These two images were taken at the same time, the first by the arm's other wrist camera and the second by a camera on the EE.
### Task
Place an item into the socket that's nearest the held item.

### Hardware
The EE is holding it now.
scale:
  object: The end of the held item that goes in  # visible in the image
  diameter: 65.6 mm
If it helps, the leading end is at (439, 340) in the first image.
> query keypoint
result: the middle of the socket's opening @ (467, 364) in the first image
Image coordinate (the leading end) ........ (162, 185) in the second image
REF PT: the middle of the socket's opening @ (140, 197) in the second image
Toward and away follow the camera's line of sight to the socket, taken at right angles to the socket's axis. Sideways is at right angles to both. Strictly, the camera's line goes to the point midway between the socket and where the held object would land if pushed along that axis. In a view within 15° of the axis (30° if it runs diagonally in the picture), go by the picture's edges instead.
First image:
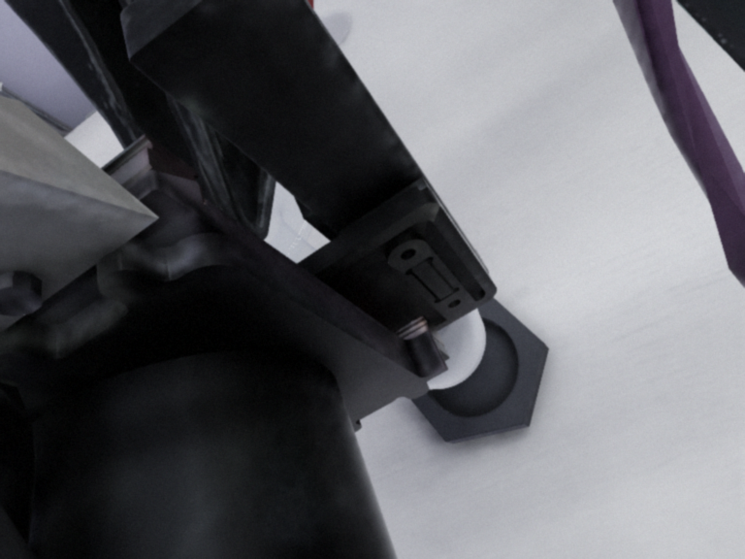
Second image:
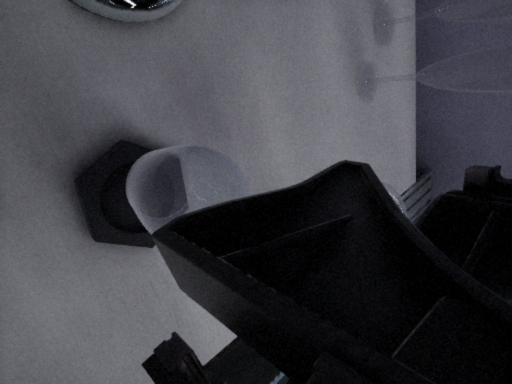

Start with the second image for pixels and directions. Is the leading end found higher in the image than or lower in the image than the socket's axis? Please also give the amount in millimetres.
18.0 mm higher

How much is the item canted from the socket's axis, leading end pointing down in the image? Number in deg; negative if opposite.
0

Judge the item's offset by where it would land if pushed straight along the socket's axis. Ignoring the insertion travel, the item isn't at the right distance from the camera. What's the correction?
Bring it closer to the camera.

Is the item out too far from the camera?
Yes

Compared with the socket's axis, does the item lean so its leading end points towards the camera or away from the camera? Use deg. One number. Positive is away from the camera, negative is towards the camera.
0
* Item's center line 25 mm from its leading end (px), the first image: (424, 331)
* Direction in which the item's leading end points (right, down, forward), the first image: [0.46, 0.33, 0.82]
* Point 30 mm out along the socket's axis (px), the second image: (153, 205)
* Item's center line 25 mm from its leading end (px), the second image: (175, 190)
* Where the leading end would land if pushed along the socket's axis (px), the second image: (154, 182)
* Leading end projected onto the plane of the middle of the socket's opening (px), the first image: (447, 346)

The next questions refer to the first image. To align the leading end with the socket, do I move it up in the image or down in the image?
Down
